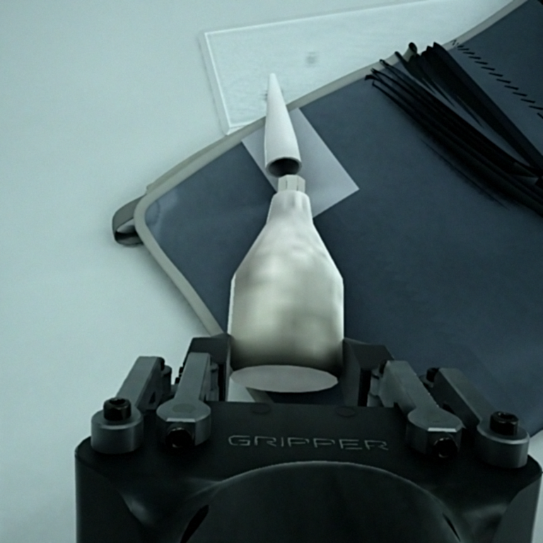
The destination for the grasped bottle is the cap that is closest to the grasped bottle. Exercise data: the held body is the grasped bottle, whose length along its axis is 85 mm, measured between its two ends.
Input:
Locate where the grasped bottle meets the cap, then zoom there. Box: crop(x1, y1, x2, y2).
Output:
crop(230, 130, 380, 280)
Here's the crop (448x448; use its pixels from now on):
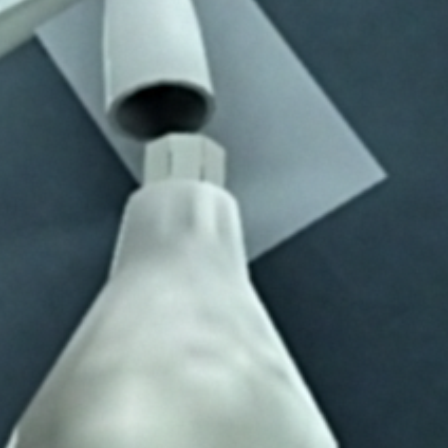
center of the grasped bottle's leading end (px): [184, 155]
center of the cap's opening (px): [161, 111]
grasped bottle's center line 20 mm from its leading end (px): [179, 279]
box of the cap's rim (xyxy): [115, 84, 207, 138]
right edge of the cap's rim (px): [207, 105]
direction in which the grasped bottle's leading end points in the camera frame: [0.05, -0.91, 0.41]
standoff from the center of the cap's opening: 7 mm
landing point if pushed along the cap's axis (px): [178, 112]
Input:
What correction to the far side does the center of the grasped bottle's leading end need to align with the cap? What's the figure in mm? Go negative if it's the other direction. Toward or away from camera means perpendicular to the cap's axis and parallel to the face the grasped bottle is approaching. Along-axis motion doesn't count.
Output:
-1
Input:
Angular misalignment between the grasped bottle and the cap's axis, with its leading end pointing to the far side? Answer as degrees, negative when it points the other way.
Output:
1
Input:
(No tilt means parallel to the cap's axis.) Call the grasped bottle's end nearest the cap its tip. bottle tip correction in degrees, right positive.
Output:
-8
